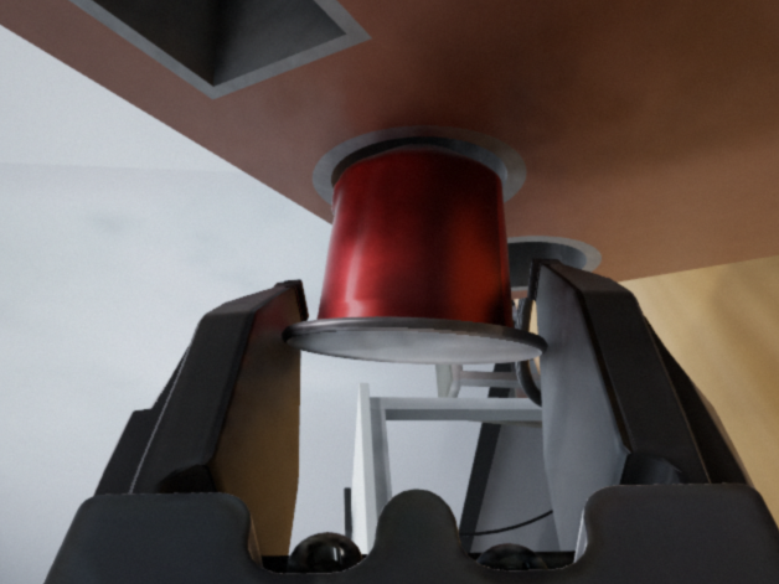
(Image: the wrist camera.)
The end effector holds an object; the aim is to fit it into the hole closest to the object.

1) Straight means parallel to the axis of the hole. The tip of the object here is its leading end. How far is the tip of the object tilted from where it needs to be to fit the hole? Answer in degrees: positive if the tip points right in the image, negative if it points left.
+4°

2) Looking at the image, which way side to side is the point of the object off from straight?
Right

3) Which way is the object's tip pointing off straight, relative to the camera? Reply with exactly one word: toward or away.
toward

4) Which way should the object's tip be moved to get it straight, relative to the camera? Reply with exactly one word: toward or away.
away

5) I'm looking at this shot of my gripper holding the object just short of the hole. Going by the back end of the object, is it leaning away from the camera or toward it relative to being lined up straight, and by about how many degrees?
Away from the camera, 6°

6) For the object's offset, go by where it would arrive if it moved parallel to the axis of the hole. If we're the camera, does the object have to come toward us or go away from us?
away from us

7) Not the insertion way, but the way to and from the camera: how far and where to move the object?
10.9 mm farther from the camera

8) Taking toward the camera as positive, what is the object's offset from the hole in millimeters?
10.9 mm
